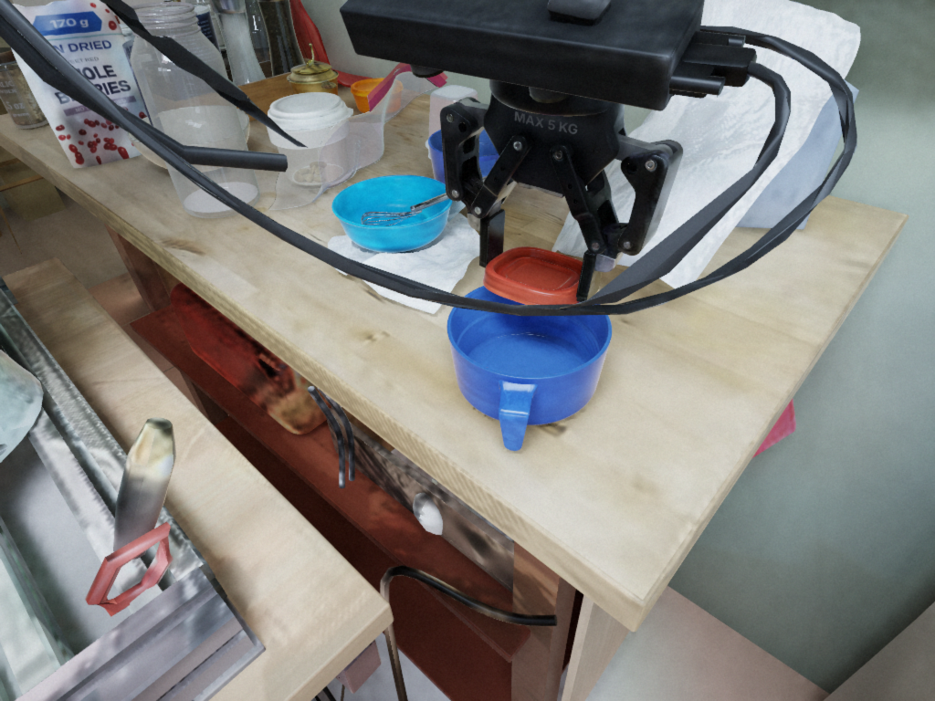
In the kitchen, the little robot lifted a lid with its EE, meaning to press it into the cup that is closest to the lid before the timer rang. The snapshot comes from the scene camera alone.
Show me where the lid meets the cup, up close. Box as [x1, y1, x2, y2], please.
[390, 190, 680, 480]
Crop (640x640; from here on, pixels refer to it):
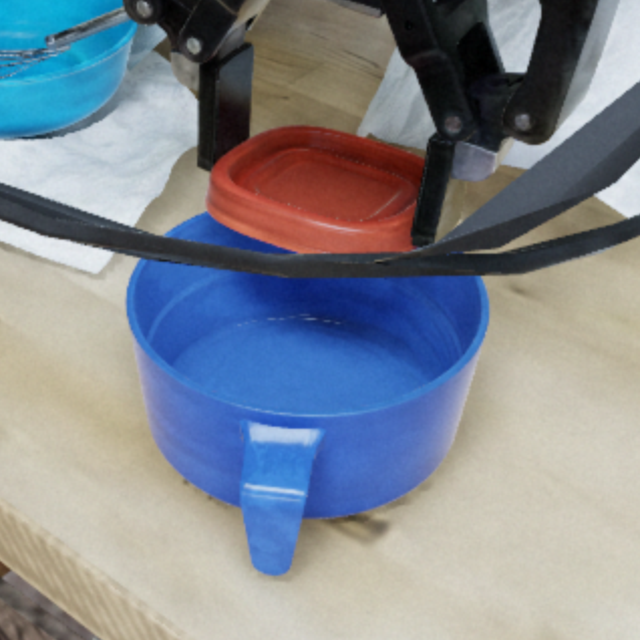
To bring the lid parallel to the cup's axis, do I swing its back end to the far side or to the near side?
near side
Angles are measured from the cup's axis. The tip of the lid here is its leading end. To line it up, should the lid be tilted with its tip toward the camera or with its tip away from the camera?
Tilt it 7° with its tip away from the camera.
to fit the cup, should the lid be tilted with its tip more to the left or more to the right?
right
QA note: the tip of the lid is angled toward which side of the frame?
Left
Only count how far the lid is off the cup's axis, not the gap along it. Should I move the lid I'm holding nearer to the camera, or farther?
I should move it nearer.
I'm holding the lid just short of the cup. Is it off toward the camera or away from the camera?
It's off away from the camera.
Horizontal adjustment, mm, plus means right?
-5.6 mm
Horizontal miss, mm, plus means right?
5.6 mm
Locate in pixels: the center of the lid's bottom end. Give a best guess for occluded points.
(328,207)
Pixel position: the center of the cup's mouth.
(305,292)
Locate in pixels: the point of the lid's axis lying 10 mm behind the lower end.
(332,178)
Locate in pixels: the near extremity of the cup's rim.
(297,409)
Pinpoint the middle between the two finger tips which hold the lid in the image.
(323,213)
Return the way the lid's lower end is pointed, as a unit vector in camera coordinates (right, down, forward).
[-0.07, 0.83, 0.56]
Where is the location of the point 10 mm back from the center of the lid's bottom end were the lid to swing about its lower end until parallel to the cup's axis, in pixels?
(329,180)
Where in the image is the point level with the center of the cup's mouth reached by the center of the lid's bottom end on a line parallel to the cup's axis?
(326,232)
